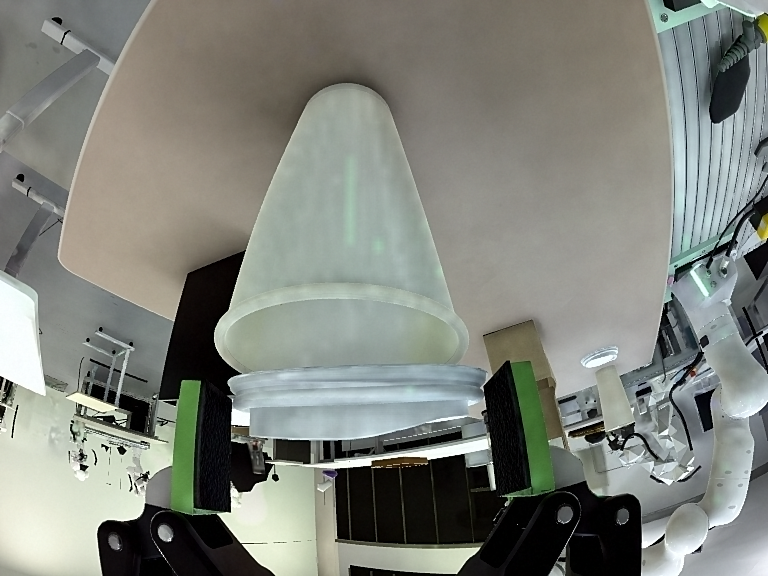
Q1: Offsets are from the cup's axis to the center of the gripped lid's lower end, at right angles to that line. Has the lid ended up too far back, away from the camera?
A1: Yes
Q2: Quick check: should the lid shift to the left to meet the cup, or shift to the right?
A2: It should shift to the left.
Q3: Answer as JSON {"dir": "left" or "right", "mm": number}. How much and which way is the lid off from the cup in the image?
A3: {"dir": "right", "mm": 5.5}
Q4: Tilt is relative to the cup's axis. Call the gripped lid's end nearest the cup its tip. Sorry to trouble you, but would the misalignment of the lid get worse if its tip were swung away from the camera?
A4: No
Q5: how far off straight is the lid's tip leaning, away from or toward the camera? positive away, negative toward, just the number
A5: -9.6°
